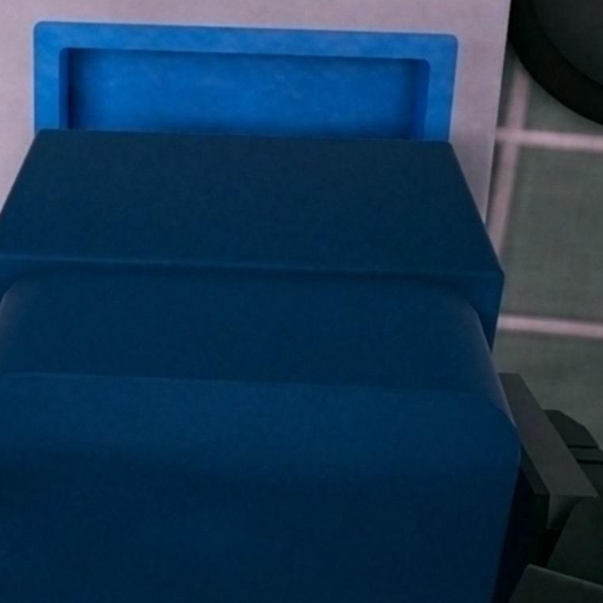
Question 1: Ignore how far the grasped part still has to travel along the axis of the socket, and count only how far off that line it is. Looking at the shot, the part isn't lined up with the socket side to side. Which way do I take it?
Right
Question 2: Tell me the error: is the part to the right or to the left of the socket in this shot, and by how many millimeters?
To the left, 0.8 millimeters
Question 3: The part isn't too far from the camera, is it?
Yes, it is.
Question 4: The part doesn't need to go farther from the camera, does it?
No, it doesn't.
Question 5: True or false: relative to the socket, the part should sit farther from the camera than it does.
False
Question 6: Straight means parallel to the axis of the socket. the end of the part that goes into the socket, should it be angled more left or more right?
left
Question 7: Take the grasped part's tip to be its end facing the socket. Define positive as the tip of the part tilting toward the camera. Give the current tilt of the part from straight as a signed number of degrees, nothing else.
12
